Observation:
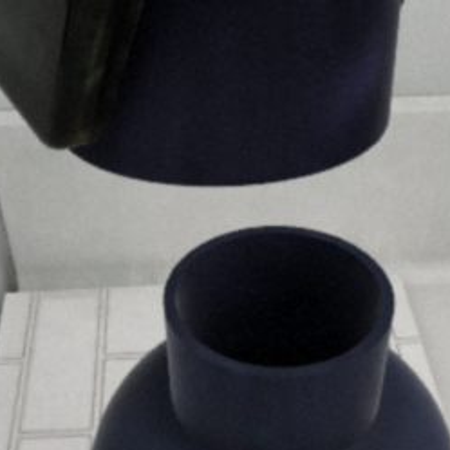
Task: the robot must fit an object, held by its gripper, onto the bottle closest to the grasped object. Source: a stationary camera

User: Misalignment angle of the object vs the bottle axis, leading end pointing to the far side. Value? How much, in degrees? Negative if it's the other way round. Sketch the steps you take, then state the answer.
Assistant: If it were straight, the object would be seen about 61° from end-on
It's seen about 70° from end-on
Its tail end leans 70 - 61 = 9° to the far side, so its leading end points to the near side
Answer: -9

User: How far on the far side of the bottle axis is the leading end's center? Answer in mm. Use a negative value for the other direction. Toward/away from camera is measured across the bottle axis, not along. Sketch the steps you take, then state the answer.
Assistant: Leading end at (222, 120), bottle at (277, 294)
Gap along the axis ≈ 32.0 mm
Pushed straight on, it lands at (225, 306)
Its miss has a component of 12.8 px to the near side
Scale that way ≈ 4.18 px/mm
Offset = 12.8 / 4.18 = 3.1 mm
Answer: -3.1

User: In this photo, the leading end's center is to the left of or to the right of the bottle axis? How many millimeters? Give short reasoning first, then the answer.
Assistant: Leading end at (222, 120), bottle at (277, 294)
Gap along the axis ≈ 32.0 mm
Pushed straight on, it lands at (225, 306)
Its miss has a component of 51.9 px left
Scale that way ≈ 6.36 px/mm
Offset = 51.9 / 6.36 = 8.2 mm
Answer: Left, 8.2 mm

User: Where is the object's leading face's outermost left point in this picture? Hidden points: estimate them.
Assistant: (59, 122)

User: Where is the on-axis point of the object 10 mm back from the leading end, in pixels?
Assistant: (220, 41)

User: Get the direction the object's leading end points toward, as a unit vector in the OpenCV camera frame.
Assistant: [0.03, 0.81, 0.59]

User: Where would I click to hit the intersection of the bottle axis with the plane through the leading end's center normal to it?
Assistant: (284, 108)
